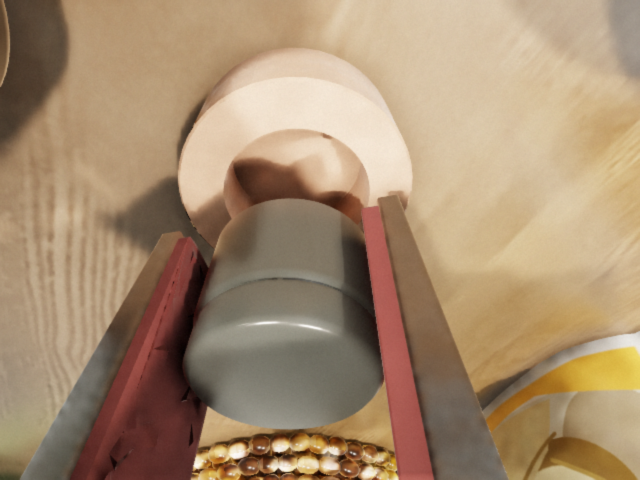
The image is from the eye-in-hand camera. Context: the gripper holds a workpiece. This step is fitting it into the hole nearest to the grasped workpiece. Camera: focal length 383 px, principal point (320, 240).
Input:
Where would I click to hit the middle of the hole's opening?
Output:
(297, 197)
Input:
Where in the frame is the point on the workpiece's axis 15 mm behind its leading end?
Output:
(289, 322)
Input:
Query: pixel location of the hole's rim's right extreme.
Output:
(369, 198)
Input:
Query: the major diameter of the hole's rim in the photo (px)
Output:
146 px
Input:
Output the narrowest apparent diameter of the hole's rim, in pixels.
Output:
123 px
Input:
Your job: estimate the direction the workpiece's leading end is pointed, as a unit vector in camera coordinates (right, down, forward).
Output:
[0.00, -0.64, 0.77]
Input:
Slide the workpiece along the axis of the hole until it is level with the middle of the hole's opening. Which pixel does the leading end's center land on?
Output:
(294, 211)
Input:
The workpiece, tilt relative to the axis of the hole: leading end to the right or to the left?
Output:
right
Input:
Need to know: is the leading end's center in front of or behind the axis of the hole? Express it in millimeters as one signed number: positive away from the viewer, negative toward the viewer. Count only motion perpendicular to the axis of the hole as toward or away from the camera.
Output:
+4
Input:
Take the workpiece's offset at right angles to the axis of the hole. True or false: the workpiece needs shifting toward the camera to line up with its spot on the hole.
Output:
True
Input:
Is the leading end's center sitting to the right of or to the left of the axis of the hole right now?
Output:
left
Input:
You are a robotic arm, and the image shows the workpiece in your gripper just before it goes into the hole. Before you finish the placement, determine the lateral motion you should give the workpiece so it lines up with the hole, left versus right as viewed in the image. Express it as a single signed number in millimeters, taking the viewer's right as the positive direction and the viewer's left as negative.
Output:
+1 mm
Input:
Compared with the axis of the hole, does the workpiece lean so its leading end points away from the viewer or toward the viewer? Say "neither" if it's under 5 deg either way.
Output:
neither
